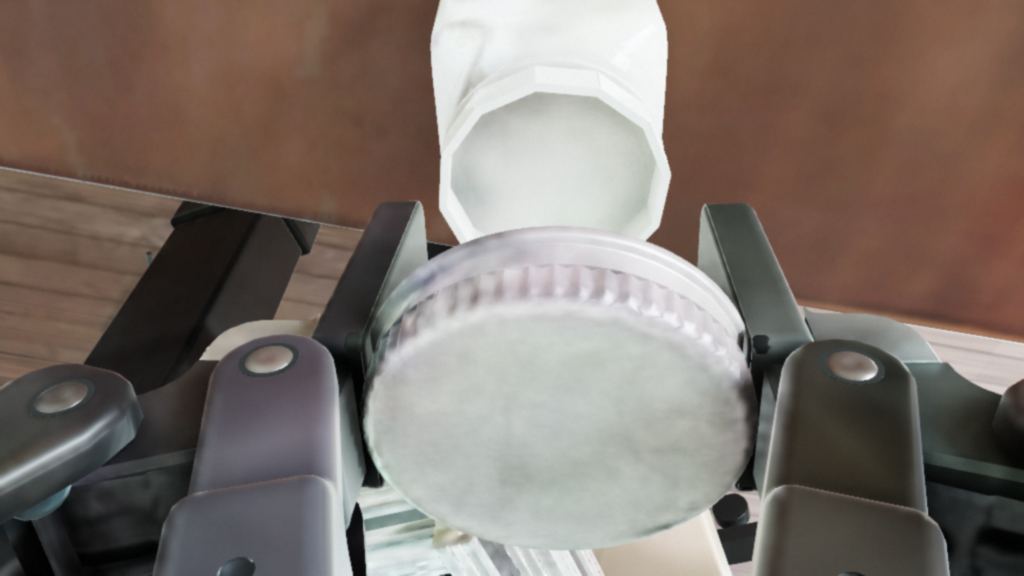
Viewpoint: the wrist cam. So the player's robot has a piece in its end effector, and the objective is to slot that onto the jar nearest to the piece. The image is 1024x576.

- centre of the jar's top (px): [553, 192]
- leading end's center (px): [556, 376]
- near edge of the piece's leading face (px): [550, 222]
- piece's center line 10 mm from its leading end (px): [556, 444]
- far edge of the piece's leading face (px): [561, 490]
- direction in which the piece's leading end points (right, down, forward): [0.04, -0.66, 0.75]
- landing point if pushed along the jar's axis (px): [549, 172]
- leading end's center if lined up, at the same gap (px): [561, 399]
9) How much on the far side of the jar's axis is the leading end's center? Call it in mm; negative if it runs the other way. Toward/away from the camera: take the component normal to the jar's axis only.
-4
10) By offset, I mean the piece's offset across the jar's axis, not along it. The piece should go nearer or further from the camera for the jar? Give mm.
Further, 4 mm.
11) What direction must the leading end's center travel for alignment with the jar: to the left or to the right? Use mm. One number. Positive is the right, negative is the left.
1
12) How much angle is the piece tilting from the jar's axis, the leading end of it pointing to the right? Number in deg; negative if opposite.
1
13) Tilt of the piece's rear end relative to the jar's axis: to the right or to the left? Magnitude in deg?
1 degree left
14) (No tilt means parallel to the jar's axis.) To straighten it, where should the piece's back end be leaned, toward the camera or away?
It should be leaned toward the camera.
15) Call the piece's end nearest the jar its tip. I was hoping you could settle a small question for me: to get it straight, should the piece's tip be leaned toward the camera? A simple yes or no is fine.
No
